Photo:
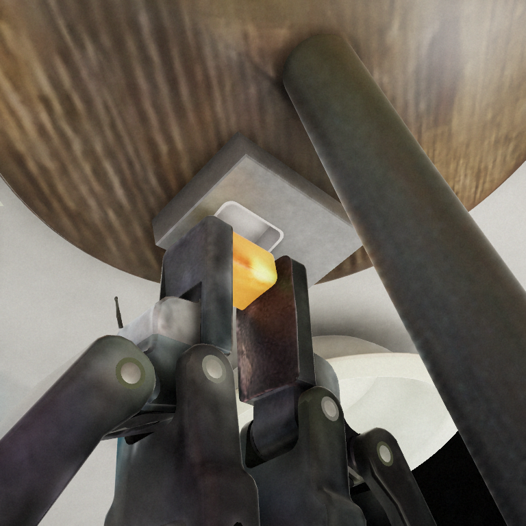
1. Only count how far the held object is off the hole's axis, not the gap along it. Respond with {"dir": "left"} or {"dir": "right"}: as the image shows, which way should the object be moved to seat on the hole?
{"dir": "right"}
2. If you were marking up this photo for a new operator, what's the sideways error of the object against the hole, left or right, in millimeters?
Left, 3 mm
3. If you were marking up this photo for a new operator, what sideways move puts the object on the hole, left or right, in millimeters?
Right, 3 mm
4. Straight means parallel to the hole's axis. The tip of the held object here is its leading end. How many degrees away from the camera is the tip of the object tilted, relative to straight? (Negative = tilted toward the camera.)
-1.7°
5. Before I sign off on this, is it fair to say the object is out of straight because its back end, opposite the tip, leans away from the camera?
Yes
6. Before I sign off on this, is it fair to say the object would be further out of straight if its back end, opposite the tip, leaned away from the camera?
Yes
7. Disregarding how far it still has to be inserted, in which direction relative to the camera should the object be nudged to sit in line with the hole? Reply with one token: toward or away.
away
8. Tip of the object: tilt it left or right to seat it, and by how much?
Left by 3.0°
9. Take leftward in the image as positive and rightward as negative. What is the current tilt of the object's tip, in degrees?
-3.0°
